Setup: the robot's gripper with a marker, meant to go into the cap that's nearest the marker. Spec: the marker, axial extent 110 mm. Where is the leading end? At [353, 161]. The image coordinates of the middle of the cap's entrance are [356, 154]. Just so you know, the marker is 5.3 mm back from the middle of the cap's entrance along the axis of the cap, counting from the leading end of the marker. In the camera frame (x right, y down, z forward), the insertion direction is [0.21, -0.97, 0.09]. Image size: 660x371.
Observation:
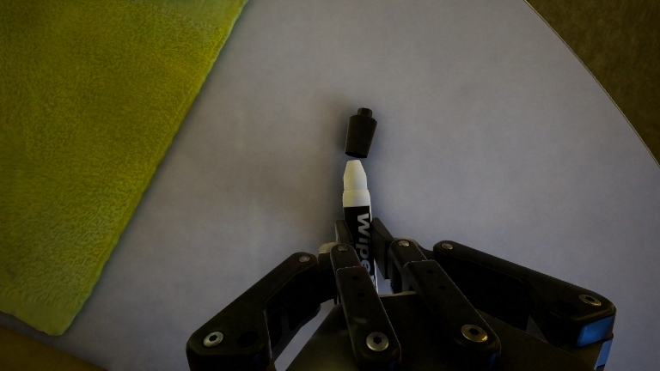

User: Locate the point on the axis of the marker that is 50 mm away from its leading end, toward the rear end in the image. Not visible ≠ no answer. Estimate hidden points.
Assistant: [359, 240]
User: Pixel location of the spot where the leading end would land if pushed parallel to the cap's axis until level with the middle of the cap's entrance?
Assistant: [355, 153]
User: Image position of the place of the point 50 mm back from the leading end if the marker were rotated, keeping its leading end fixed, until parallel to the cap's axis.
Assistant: [337, 239]
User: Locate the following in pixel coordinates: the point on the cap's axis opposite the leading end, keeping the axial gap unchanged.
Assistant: [354, 162]
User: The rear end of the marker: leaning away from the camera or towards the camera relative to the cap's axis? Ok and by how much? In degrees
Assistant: away, 2.2 degrees
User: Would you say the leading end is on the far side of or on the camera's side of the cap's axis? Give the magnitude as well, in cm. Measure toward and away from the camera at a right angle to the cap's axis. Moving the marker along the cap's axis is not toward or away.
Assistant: Can't tell exactly from this view: probably between 1.10 cm to the camera's side and 0.20 cm to the far side. A closer look or another angle would help.
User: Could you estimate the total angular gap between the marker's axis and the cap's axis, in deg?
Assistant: 15.8 degrees
